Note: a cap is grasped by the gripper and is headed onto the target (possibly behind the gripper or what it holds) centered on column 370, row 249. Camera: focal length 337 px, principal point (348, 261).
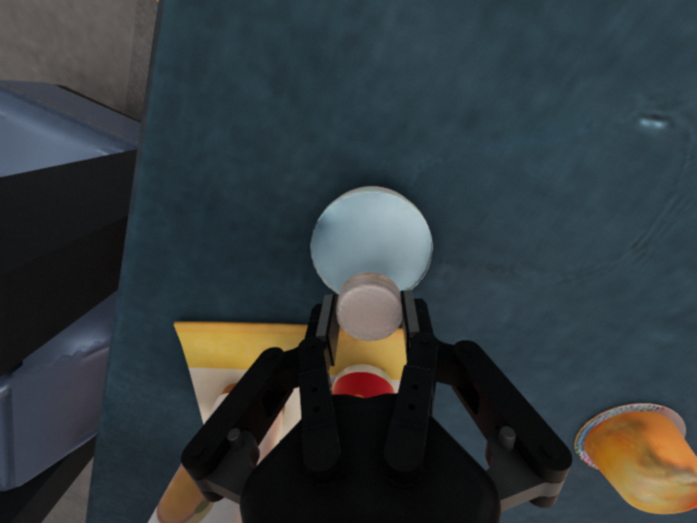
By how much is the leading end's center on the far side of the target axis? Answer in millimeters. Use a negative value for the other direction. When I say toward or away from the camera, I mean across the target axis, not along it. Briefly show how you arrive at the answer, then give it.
Leading end at (369, 299), target at (370, 249)
Gap along the axis ≈ 23.8 mm
Pushed straight on, it lands at (370, 281)
Its miss has a component of 31.4 px to the far side
Scale that way ≈ 1.34 px/mm
Offset = 31.4 / 1.34 = 23.4 mm
So: 23.4
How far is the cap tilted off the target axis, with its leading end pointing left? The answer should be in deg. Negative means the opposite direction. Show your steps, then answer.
Leading end at (369, 299)
10 mm back along its center line: (369, 308)
If it were straight, that would be at (369, 308)
The difference has a component of 0.2 px left
At about 1.69 px/mm, that's 0.2 / 1.69 = 0.1 mm
Its tail end leans asin(0.1 / 10) = 1° that way, so its leading end points right
So: -1
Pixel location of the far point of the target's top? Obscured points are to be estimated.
(369, 300)
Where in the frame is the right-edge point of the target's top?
(431, 250)
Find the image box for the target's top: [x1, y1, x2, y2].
[312, 191, 431, 300]
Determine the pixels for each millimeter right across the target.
1.5
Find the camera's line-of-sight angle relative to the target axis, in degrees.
24
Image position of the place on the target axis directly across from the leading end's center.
(370, 265)
